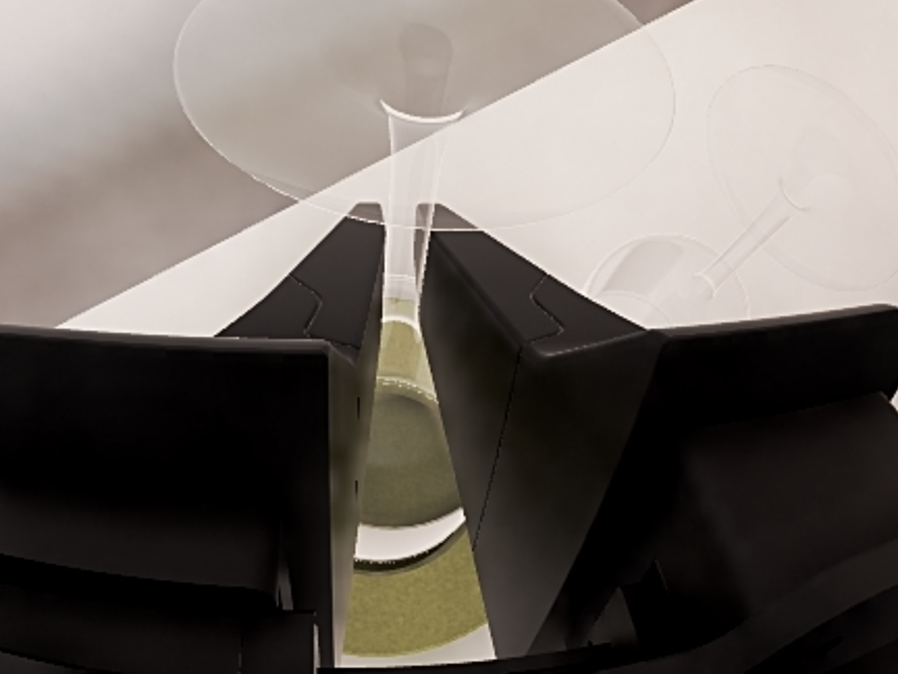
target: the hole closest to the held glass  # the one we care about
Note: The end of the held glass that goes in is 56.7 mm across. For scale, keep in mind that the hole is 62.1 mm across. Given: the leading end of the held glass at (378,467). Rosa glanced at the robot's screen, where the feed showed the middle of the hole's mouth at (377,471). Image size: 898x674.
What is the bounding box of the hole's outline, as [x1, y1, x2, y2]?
[270, 371, 483, 575]
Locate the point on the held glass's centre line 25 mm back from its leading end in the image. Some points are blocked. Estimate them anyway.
(382,432)
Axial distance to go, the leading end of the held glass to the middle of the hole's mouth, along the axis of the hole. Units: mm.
Hard to tell from nearly end-on: roughly 9 to 29 mm. A look from the side would help.
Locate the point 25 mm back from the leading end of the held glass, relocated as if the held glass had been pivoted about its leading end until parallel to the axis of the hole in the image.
(379,455)
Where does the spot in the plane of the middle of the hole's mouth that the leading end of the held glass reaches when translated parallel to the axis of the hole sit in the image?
(377,473)
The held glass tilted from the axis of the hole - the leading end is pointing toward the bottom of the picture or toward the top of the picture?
down
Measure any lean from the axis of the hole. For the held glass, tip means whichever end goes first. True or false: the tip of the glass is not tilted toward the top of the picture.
True
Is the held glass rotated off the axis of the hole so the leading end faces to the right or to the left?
left
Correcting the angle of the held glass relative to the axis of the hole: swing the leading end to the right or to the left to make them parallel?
right
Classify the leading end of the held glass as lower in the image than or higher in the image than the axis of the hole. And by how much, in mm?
0.5 mm lower
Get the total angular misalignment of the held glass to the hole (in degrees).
13
